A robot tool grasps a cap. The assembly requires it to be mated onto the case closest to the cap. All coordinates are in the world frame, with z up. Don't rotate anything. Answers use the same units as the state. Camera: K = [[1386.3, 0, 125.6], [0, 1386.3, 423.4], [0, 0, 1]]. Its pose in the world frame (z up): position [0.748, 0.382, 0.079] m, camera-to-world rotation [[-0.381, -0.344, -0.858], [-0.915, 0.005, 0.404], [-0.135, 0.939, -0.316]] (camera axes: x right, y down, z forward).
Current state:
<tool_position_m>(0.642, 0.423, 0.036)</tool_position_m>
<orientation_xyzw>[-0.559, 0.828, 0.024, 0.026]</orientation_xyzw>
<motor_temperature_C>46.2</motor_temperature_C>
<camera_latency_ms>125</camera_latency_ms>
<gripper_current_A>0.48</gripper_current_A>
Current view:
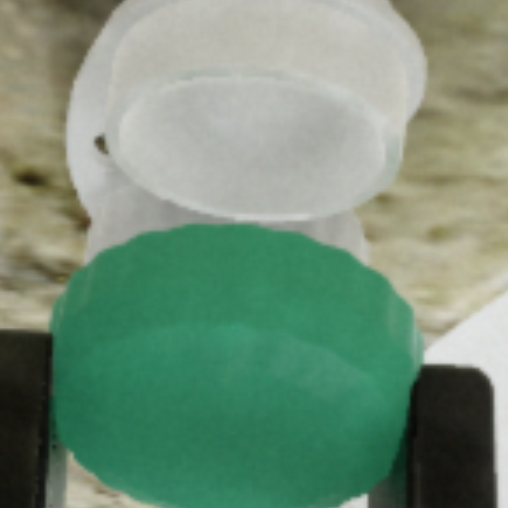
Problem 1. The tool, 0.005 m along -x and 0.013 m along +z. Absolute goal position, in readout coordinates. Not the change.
(0.637, 0.423, 0.049)
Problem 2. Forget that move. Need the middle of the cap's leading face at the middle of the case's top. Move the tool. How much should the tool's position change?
(0.000, 0.001, -0.019)
